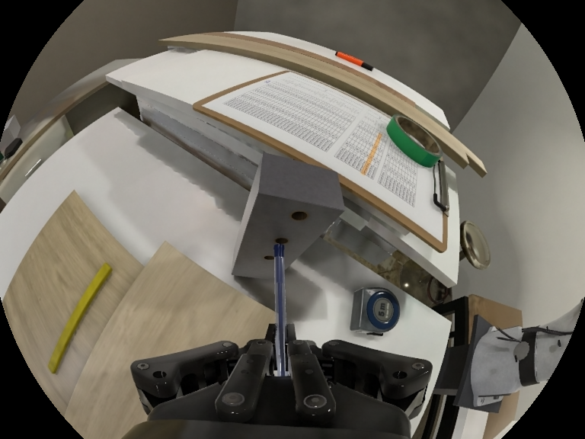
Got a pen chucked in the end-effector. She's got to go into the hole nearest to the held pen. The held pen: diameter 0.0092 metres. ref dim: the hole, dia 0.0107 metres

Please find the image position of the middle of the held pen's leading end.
[278, 246]
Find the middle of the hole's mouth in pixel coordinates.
[281, 240]
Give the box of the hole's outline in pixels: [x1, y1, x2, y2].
[275, 238, 287, 243]
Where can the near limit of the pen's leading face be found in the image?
[278, 243]
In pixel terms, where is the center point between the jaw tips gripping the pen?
[281, 335]
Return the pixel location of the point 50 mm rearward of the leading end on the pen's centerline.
[280, 308]
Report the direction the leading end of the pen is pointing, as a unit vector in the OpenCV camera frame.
[-0.04, -0.88, 0.47]
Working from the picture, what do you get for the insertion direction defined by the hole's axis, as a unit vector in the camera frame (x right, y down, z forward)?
[-0.02, -0.84, 0.53]
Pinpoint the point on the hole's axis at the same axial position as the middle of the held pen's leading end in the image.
[281, 247]
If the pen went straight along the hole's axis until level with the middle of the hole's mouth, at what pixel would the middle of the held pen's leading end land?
[279, 239]
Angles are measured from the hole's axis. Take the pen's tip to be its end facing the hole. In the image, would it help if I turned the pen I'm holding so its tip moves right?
Yes
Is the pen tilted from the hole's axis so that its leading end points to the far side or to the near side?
Near side
